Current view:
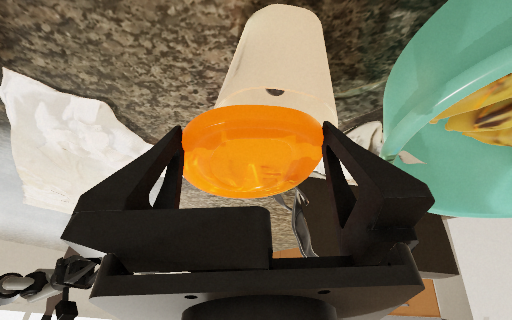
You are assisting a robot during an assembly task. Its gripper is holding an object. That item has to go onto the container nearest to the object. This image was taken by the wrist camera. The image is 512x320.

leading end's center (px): (247,158)
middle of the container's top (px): (266,145)
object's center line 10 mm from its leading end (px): (248,170)
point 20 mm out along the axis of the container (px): (264,168)
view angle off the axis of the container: 56°
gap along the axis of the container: 10.6 mm
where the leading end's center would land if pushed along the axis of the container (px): (249,146)
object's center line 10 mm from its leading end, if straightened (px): (246,170)
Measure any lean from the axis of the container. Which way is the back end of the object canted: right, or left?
It's canted right.
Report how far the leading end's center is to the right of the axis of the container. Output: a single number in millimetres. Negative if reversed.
-12.8
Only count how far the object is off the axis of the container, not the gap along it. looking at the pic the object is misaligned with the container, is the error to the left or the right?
to the left
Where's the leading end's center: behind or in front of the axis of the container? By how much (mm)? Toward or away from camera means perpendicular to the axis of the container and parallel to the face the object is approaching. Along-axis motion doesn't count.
4.3 mm behind
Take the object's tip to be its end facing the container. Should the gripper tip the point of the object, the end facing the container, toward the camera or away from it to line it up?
Away from it
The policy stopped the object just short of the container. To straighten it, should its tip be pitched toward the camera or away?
Its tip should be pitched away from the camera.
